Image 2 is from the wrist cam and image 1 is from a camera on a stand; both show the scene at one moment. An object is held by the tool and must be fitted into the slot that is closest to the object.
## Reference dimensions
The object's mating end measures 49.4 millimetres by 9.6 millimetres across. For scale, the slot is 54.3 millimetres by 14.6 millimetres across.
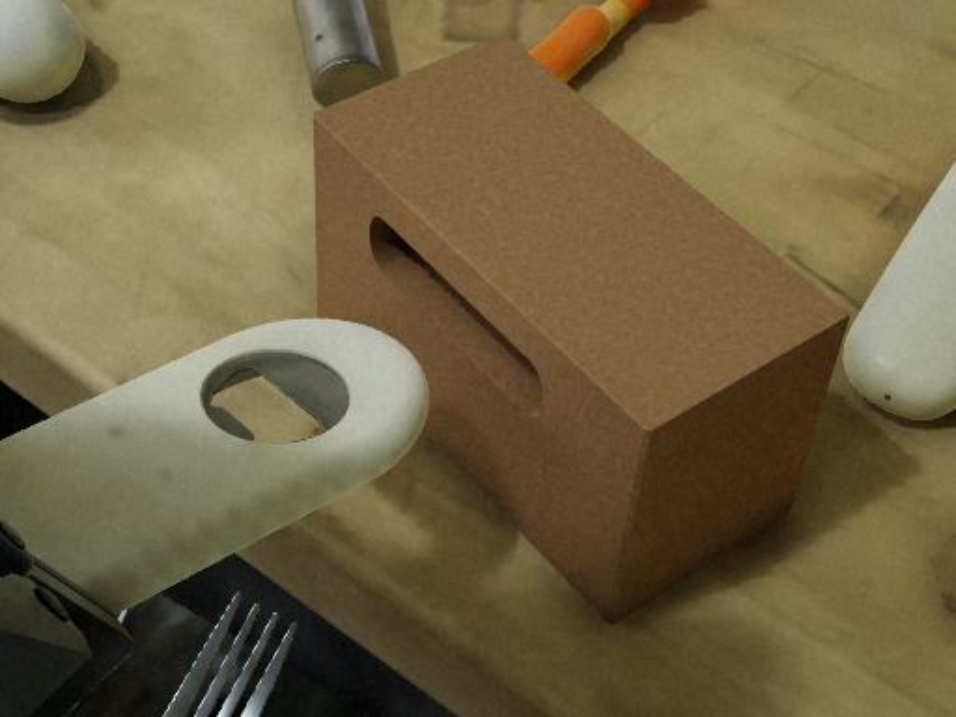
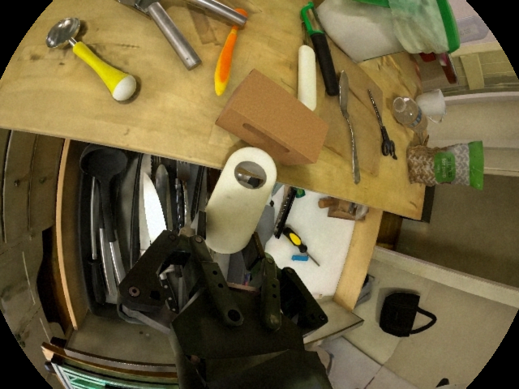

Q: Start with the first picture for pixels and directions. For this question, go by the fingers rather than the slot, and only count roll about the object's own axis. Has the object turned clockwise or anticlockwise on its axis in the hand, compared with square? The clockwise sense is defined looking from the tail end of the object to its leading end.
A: anticlockwise

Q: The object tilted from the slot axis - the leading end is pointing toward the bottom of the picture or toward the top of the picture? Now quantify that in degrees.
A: 0 deg

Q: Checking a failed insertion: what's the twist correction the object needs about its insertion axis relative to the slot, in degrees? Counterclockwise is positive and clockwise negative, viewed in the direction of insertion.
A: -14°

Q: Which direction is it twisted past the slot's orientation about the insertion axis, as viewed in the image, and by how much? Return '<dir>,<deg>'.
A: counterclockwise,14

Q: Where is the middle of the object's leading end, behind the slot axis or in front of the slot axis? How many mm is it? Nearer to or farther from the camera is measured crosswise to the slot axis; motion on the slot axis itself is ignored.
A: 1 mm behind

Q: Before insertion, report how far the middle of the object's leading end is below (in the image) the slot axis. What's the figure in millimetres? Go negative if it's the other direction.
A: 2

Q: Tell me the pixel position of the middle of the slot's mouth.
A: [452, 314]

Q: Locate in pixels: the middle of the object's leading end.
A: [403, 352]

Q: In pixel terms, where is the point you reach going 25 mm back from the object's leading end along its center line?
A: [291, 409]

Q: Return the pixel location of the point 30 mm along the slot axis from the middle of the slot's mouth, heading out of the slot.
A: [320, 381]

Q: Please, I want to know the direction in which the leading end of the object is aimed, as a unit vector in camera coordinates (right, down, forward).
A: [0.79, -0.41, 0.45]

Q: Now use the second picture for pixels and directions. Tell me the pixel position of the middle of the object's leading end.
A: [261, 149]

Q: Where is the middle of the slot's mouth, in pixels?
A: [266, 138]

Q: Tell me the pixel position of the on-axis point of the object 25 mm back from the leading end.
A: [250, 173]

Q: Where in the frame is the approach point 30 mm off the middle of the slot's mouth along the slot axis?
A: [254, 165]

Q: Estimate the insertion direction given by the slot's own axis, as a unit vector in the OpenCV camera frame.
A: [0.40, -0.91, 0.10]

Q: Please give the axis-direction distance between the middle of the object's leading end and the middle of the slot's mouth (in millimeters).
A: 12

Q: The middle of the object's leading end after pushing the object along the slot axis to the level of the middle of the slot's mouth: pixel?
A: [266, 139]

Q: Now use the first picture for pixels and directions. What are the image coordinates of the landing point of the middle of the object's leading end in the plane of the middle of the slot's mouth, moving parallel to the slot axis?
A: [454, 326]
